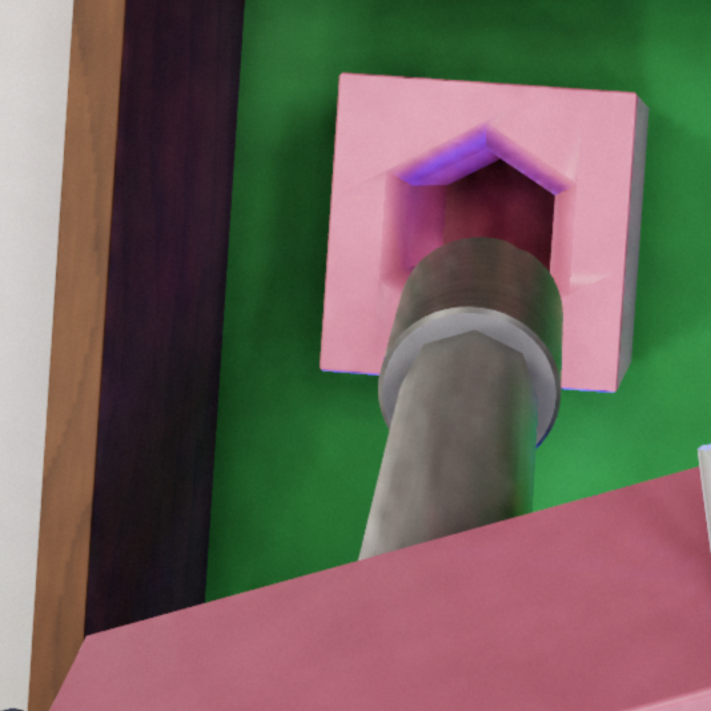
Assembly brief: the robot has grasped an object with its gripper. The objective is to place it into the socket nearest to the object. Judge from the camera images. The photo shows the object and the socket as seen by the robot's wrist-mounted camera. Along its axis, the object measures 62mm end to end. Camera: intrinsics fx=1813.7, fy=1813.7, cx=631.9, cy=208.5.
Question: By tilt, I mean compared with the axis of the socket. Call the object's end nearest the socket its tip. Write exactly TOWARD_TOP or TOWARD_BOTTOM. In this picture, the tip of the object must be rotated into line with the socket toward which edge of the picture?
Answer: TOWARD_BOTTOM
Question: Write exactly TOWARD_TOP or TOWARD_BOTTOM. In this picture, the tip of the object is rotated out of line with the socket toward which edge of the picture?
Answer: TOWARD_TOP
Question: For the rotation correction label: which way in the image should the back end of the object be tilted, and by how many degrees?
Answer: Left, 4°
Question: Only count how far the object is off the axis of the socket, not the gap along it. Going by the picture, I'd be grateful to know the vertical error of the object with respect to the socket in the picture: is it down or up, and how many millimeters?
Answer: Down, 5 mm
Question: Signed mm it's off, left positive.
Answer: -4 mm
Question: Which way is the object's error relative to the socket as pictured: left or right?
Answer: Right
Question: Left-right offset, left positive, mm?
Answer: -4 mm
